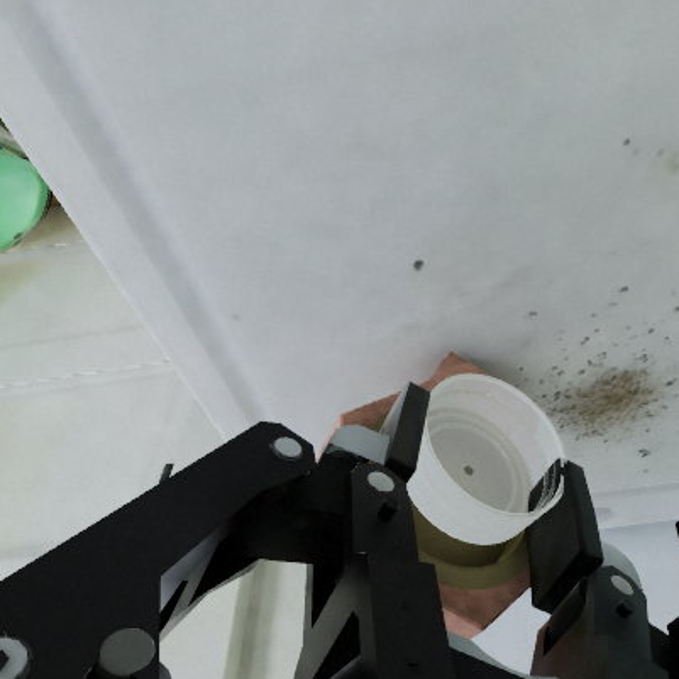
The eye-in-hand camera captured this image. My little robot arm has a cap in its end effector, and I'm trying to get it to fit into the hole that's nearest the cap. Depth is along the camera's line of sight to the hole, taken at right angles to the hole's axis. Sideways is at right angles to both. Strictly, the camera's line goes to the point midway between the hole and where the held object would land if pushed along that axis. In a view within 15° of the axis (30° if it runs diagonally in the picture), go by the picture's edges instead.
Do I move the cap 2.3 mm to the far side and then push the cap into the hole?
No. That move goes the wrong way. Move the cap 2.3 mm to the near side. Then push it straight in.

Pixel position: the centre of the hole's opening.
[457, 483]

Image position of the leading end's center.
[467, 472]

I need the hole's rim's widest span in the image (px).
170

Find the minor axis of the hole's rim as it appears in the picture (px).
132

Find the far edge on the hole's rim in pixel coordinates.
[497, 440]

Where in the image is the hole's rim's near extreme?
[406, 537]

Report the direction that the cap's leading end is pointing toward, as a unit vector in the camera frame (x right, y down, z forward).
[-0.45, 0.63, 0.63]

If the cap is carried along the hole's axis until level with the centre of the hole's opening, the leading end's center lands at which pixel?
[461, 478]
